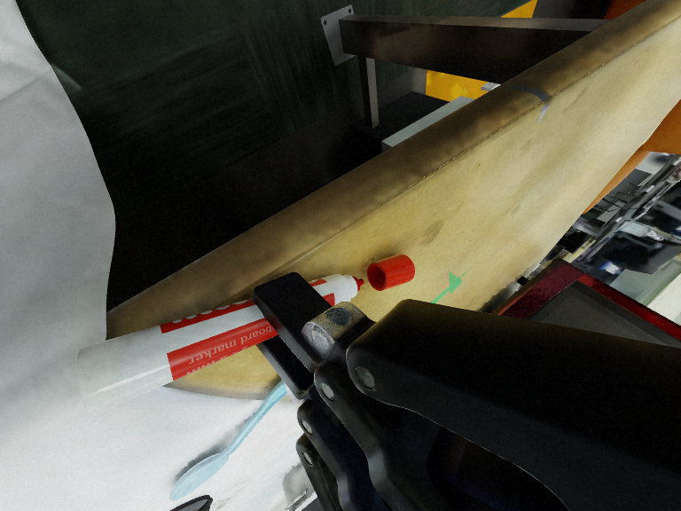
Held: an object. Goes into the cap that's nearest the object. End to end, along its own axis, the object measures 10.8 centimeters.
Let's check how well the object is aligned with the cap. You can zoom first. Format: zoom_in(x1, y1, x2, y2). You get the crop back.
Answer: zoom_in(310, 210, 410, 310)
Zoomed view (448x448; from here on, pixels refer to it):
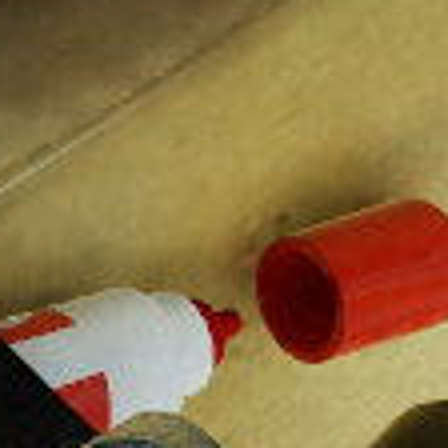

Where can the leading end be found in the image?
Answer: [233, 321]

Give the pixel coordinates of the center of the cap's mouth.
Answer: [297, 301]

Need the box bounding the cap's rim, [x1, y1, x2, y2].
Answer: [261, 248, 336, 353]

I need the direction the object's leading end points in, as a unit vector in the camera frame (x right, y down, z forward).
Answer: [0.75, -0.18, 0.64]

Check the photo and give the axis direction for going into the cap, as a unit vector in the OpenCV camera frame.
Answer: [0.82, -0.19, 0.54]

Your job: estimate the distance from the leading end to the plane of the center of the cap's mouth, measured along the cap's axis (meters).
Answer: 0.0073

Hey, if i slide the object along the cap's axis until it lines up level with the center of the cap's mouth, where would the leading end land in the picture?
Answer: [277, 307]

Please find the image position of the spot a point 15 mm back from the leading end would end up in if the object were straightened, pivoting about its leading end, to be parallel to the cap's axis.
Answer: [135, 353]

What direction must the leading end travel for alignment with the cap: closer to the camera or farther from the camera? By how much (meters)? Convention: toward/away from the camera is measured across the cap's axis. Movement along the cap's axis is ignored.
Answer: 0.0042 m closer

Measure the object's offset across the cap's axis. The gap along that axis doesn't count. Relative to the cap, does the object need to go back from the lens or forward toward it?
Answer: Forward toward the lens, 4.2 mm.

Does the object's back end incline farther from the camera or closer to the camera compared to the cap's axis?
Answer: Closer

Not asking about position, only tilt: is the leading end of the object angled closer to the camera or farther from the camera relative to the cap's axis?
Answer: Farther
